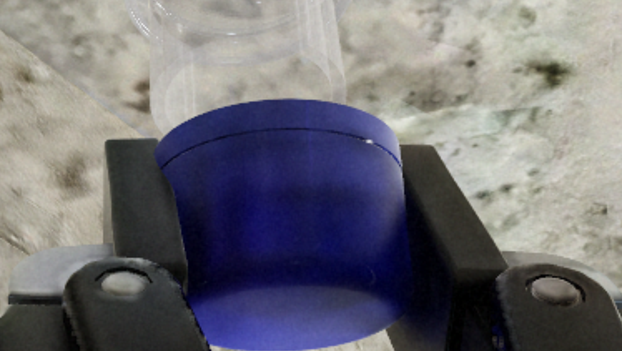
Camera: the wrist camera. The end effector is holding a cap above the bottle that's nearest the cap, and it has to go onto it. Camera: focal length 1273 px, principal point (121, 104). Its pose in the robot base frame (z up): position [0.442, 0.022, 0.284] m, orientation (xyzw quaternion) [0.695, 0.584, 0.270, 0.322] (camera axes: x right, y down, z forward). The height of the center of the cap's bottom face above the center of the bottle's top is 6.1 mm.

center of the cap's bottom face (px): (274, 155)
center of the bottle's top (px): (247, 102)
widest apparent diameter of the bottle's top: 196 px
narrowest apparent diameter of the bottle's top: 125 px
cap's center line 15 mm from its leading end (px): (282, 265)
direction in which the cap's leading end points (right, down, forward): [-0.01, -0.88, 0.47]
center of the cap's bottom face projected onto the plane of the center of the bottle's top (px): (271, 118)
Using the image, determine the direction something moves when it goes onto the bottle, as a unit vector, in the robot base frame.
[0.00, 0.00, -1.00]
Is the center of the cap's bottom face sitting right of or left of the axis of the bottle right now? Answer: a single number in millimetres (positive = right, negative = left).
3
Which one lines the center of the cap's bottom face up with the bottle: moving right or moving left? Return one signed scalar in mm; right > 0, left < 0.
-3
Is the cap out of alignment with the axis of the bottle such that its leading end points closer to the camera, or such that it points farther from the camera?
closer
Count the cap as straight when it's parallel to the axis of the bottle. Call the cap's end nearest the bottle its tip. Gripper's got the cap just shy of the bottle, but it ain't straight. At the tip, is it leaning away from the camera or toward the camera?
Toward
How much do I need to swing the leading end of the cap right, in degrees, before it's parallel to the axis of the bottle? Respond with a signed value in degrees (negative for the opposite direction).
-1
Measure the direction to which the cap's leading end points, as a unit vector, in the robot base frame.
[-0.21, 0.03, -0.98]
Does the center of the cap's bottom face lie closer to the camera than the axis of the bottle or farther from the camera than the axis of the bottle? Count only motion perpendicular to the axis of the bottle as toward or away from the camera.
farther
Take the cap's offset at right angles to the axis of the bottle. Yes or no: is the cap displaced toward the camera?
No
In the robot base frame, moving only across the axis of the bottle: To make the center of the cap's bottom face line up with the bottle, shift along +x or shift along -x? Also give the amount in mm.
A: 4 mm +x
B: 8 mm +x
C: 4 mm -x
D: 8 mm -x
C
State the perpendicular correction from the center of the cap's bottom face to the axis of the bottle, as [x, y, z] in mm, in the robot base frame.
[-3.7, -2.7, 0.0]
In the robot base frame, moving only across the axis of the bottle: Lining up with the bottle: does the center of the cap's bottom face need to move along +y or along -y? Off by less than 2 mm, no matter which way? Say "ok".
-y
